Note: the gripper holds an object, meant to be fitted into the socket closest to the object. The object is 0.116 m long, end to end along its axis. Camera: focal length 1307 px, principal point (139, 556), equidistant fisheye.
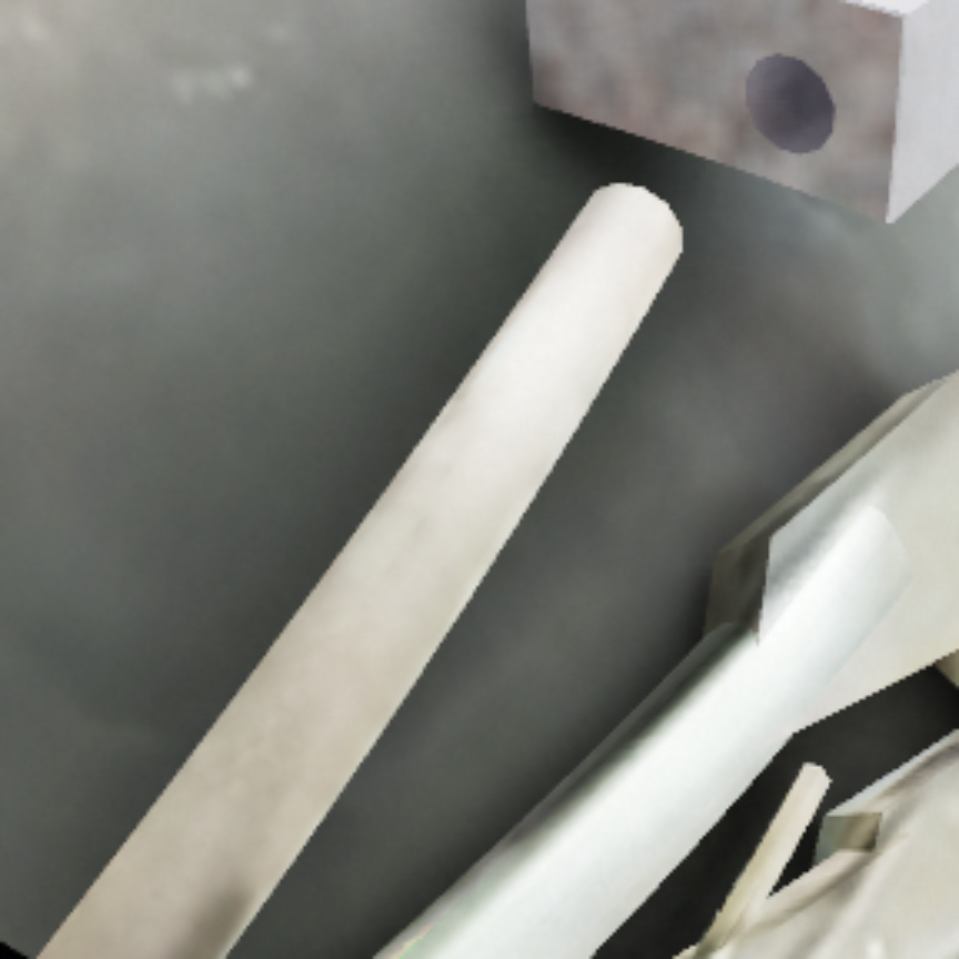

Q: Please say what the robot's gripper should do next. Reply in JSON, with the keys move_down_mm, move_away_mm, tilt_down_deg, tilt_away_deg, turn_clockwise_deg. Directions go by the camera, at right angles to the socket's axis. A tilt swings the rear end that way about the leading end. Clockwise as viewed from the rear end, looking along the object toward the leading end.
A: {"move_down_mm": -1.1, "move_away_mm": -4.1, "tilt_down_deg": -15, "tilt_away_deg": 4, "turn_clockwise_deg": 0}

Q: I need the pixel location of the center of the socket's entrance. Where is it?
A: (789, 104)

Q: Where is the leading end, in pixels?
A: (638, 220)

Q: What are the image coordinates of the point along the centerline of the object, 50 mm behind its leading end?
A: (380, 611)

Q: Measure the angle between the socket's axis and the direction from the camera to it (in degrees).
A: 36°

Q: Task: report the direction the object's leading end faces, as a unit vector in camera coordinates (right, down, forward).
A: [0.59, -0.71, 0.38]

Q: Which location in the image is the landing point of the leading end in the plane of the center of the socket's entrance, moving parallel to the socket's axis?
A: (770, 130)

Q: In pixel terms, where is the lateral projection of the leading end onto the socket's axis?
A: (656, 193)
